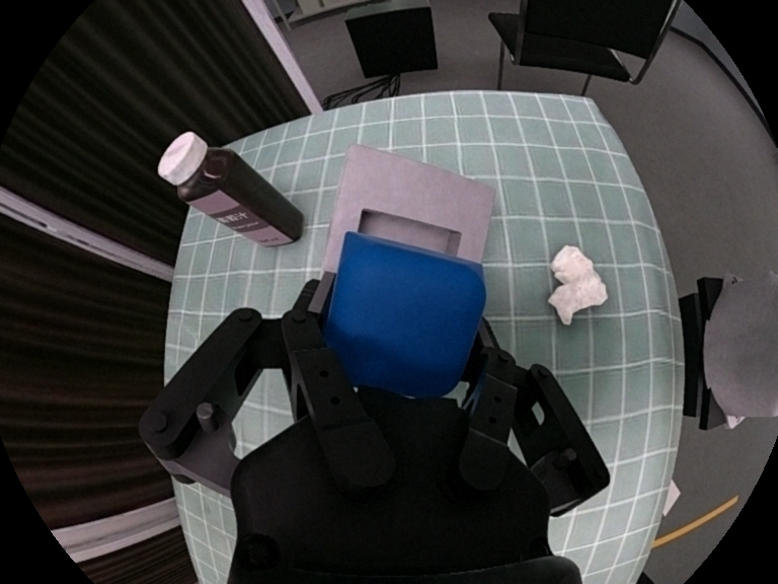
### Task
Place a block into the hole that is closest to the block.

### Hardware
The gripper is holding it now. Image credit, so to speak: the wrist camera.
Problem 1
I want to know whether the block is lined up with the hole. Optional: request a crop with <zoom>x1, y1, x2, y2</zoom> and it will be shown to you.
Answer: <zoom>250, 110, 540, 400</zoom>
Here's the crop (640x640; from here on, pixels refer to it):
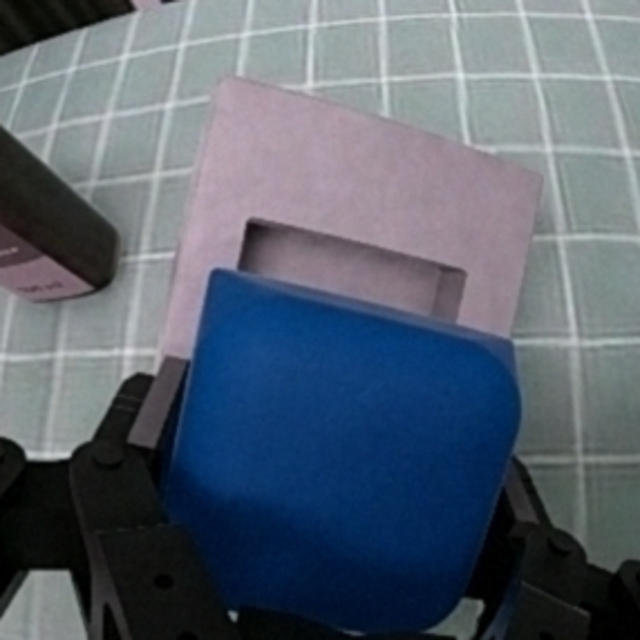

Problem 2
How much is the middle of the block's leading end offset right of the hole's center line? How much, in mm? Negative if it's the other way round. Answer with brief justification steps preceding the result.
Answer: Leading end at (317, 416), hole at (340, 360)
Gap along the axis ≈ 18.7 mm
Pushed straight in, it lands at (298, 400)
Its miss has a component of 41.2 px left
Scale that way ≈ 3.37 px/mm
Offset = 41.2 / 3.37 = 12.2 mm
Final answer: -12.2

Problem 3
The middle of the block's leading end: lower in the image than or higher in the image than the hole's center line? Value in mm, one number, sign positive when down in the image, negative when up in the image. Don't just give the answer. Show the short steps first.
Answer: Leading end at (317, 416), hole at (340, 360)
Gap along the axis ≈ 18.7 mm
Pushed straight in, it lands at (298, 400)
Its miss has a component of 37.2 px down in the image
Scale that way ≈ 3.42 px/mm
Offset = 37.2 / 3.42 = 10.9 mm
Final answer: 10.9

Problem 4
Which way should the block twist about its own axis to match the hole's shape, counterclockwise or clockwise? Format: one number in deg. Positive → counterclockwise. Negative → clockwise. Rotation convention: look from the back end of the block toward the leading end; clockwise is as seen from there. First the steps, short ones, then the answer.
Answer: Across its leading end, its midline runs from (196, 390) to (432, 441)
Matched to the hole, that would run from (195, 392) to (433, 438)
So it's rolled about 1° clockwise
Final answer: 1

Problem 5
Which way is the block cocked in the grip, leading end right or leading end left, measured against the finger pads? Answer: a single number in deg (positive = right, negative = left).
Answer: 0

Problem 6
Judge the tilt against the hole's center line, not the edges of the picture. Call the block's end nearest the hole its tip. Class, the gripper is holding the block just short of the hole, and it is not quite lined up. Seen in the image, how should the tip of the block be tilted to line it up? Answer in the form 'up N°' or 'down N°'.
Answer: up 2°

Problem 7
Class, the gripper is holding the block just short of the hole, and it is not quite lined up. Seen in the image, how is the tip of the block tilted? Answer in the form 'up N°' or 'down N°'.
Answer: down 2°
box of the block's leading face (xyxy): [173, 267, 464, 547]
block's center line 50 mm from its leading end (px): (340, 479)
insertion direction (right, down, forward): [-0.27, -0.23, 0.94]
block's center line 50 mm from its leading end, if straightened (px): (394, 483)
